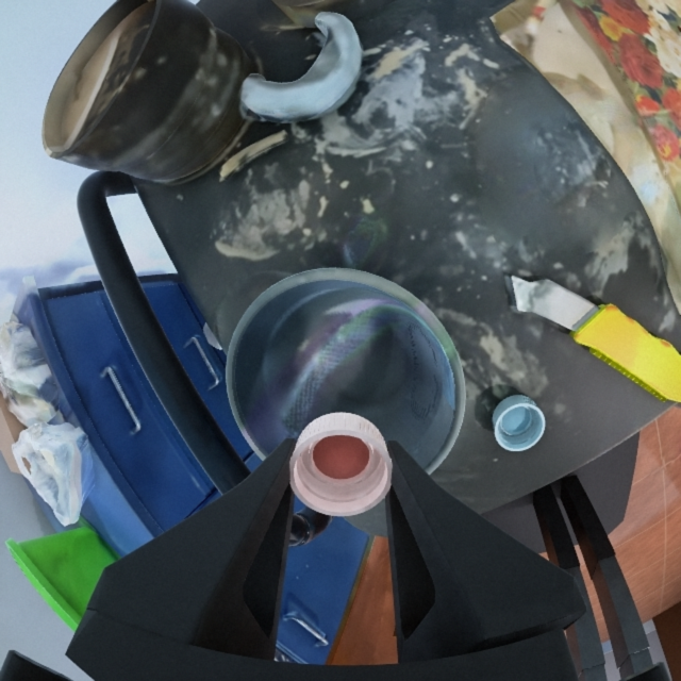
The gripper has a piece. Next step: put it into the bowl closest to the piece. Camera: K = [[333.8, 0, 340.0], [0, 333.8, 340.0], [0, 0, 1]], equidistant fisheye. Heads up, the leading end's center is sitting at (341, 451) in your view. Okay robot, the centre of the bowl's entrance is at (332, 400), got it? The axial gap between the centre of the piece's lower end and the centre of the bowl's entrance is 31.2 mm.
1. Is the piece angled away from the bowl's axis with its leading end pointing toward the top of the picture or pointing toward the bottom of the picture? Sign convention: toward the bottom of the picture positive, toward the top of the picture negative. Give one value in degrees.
4
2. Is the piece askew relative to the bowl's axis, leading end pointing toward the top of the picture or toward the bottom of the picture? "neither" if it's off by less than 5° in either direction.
neither
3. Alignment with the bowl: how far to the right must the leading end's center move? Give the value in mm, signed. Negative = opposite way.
-13
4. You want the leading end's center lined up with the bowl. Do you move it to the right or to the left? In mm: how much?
Left, 13 mm
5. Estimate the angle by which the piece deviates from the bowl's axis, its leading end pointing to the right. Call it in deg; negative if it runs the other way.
-15
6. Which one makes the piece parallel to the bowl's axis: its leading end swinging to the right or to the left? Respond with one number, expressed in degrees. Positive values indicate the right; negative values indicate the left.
15
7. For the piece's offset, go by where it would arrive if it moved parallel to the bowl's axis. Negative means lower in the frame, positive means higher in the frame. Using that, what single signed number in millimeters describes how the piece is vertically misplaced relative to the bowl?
-5 mm
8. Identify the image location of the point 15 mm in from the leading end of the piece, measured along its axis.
(340, 474)
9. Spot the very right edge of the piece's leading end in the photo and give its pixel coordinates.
(385, 451)
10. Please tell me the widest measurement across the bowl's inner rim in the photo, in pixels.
234 px
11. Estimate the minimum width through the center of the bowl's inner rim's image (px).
208 px
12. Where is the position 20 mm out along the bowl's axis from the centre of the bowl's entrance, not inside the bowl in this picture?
(316, 420)
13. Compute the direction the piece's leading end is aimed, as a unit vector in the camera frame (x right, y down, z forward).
[0.01, -0.16, 0.99]
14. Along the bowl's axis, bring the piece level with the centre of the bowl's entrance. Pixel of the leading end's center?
(361, 414)
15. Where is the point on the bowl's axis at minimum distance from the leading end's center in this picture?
(305, 434)
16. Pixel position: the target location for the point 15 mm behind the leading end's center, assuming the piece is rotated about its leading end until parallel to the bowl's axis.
(327, 476)
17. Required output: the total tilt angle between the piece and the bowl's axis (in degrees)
16°
